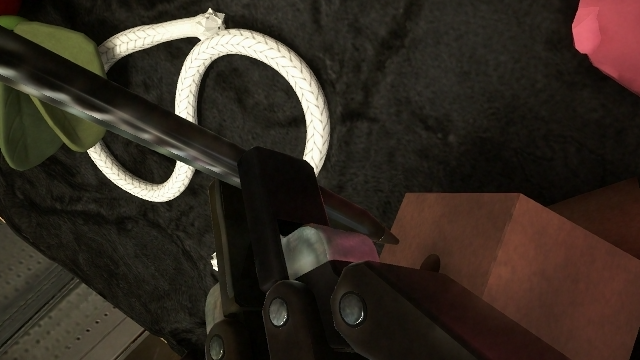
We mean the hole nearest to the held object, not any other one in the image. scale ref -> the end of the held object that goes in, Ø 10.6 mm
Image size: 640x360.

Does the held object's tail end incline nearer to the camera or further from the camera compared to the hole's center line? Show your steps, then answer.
If it were straight, the held object would be seen about 63° from end-on
It's seen about 44° from end-on
Its tail end leans 63 - 44 = 19° nearer to the camera, so its leading end points further from the camera
Answer: nearer

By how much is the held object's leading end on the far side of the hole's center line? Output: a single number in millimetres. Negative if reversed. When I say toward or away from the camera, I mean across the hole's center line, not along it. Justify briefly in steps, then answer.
Leading end at (397, 242), hole at (429, 269)
Gap along the axis ≈ 15.7 mm
Pushed straight in, it lands at (434, 259)
Its miss has a component of 0.4 px nearer to the camera
Scale that way ≈ 1.59 px/mm
Offset = 0.4 / 1.59 = 0.3 mm
Answer: -0.3
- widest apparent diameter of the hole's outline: 35 px
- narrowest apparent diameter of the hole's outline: 19 px
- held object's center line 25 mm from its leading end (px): (344, 217)
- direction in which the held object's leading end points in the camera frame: [0.74, 0.38, 0.56]
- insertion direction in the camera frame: [0.86, 0.43, 0.27]
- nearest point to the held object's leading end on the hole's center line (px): (391, 252)
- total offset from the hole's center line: 3.9 mm
